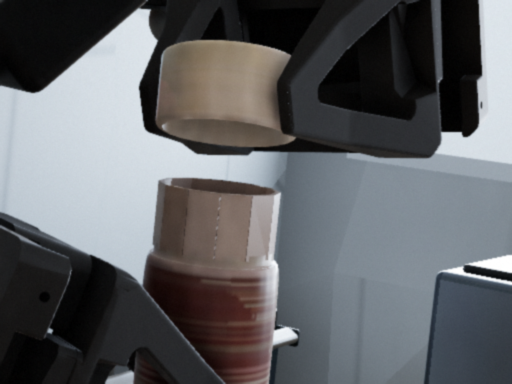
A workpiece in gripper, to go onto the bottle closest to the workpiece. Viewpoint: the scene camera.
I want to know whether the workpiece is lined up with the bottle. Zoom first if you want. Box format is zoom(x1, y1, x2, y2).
zoom(120, 0, 390, 270)
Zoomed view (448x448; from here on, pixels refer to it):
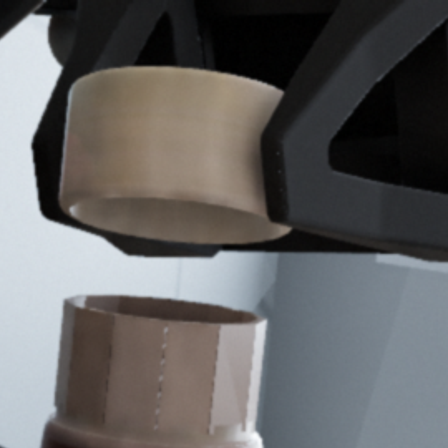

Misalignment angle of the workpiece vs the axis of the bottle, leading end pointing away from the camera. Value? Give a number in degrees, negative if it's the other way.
-15.0

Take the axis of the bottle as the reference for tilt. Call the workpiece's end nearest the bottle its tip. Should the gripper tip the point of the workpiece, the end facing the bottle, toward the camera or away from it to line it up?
Away from it

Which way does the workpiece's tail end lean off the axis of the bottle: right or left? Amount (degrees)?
Right, 0.1°

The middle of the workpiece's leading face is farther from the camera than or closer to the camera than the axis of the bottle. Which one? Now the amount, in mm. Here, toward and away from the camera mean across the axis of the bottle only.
Can't tell exactly from this view: somewhere between 9.0 mm closer and 2.0 mm farther. A closer look or another angle would help.
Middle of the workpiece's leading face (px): (175, 222)
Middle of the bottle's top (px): (165, 308)
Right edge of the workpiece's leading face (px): (293, 233)
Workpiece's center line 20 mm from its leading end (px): (186, 106)
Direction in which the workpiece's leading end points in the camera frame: [-0.09, 0.99, -0.14]
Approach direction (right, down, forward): [-0.09, 0.99, 0.12]
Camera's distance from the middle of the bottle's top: 36.7 cm
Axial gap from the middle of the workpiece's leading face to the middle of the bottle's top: 14.7 mm
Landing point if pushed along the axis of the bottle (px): (167, 308)
